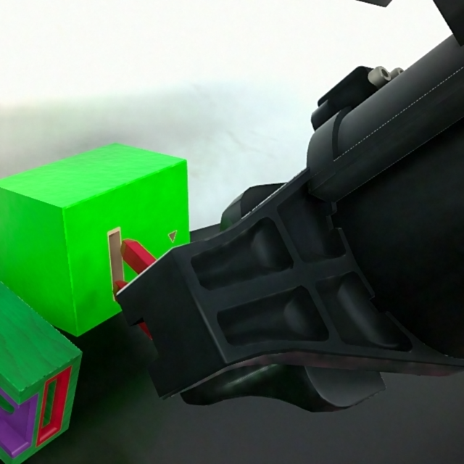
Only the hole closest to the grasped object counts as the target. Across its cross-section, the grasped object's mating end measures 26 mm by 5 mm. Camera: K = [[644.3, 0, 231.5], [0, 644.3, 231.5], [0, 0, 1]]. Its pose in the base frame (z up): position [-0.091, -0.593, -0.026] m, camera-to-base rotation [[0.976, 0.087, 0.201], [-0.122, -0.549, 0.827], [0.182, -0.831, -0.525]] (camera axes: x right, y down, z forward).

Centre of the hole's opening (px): [116, 264]
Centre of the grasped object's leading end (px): [119, 265]
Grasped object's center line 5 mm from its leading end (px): [127, 273]
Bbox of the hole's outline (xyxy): [108, 230, 124, 297]
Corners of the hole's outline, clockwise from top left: [108, 235], [119, 230], [124, 291], [113, 297]
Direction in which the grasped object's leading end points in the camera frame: [-0.65, -0.54, 0.54]
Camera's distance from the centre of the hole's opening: 25.3 cm
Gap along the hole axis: 11 mm
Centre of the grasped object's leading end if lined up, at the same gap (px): [137, 272]
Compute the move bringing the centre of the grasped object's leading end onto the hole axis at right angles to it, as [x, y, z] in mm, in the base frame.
[7.1, 5.2, -6.5]
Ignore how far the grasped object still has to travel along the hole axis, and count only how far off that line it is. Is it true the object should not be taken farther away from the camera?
No
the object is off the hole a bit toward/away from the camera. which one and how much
toward, 11 mm
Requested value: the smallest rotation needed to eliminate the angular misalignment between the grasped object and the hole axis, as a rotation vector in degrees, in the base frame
[-13, -10, 11]
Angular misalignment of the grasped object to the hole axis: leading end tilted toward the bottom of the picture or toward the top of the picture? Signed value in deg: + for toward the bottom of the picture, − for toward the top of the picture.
-19.2
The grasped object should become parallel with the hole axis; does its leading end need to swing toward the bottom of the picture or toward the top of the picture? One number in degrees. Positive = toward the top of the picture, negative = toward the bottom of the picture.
-19.2
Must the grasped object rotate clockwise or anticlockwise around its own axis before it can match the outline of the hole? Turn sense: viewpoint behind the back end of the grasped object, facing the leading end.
Anticlockwise
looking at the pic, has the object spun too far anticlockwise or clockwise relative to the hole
clockwise
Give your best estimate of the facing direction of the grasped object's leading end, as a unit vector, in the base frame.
[-0.57, 0.82, 0.05]
